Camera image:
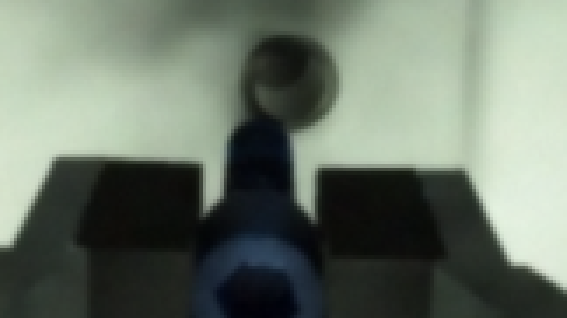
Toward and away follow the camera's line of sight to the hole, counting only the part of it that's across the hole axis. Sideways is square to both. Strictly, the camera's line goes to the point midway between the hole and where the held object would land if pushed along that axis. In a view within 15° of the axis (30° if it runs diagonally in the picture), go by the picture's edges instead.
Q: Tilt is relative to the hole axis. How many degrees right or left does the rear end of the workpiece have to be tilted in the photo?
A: 9.0° right.

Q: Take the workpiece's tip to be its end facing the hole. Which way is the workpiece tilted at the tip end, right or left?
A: Right

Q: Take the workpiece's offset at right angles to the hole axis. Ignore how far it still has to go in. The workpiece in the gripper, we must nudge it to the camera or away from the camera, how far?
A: To the camera, 4.7 mm.

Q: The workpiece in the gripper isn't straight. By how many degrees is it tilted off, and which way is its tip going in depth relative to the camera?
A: 3.5°, tip away from the camera

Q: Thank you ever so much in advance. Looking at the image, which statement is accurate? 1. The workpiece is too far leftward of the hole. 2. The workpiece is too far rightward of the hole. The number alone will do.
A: 1

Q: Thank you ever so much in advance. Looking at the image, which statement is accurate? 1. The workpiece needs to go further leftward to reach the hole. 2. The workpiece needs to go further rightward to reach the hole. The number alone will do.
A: 2

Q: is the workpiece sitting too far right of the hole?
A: no
